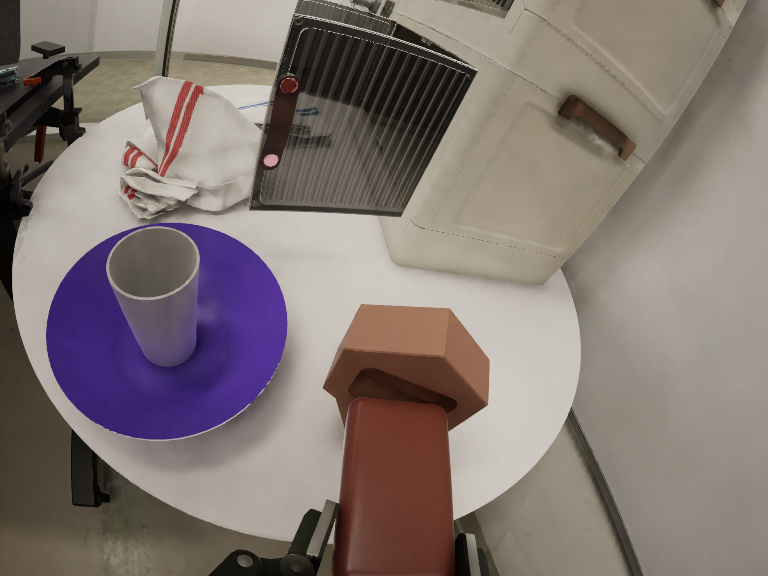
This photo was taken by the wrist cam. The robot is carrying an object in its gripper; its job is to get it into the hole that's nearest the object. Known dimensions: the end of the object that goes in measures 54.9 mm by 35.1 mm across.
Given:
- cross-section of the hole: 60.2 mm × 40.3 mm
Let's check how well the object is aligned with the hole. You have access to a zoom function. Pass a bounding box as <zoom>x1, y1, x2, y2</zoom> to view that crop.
<zoom>210, 256, 530, 576</zoom>
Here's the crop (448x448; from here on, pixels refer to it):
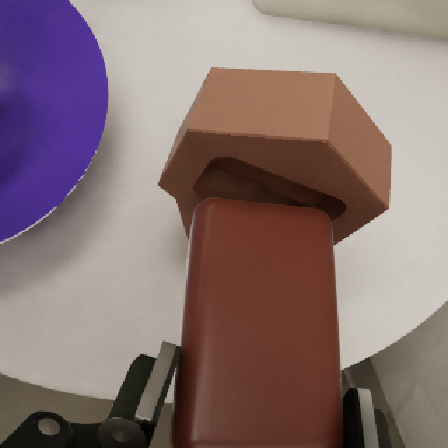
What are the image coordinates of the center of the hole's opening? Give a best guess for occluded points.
(267, 200)
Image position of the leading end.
(259, 216)
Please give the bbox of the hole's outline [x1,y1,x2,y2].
[188, 150, 354, 238]
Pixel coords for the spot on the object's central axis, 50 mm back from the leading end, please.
(256, 332)
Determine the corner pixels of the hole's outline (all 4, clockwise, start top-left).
(217, 150), (354, 204), (308, 238), (188, 193)
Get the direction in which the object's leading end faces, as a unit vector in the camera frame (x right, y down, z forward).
[0.04, -0.66, 0.75]
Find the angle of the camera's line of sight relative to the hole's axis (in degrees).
60°
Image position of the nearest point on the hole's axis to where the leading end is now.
(264, 215)
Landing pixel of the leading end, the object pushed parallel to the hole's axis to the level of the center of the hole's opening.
(262, 201)
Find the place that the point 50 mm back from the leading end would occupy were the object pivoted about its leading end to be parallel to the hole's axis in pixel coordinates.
(231, 330)
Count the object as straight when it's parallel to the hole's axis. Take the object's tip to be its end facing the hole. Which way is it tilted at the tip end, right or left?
left
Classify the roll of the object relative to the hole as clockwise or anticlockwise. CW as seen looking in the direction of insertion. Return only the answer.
anticlockwise
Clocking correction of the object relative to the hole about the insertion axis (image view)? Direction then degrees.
CW 12 deg
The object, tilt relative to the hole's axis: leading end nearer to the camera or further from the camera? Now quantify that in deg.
further, 1°
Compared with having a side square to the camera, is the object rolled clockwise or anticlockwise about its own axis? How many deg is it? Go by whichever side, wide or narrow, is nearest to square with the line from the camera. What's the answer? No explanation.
clockwise, 11°
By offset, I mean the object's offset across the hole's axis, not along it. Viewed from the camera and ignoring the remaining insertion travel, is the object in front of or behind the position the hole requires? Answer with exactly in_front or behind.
behind
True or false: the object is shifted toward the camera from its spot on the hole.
False
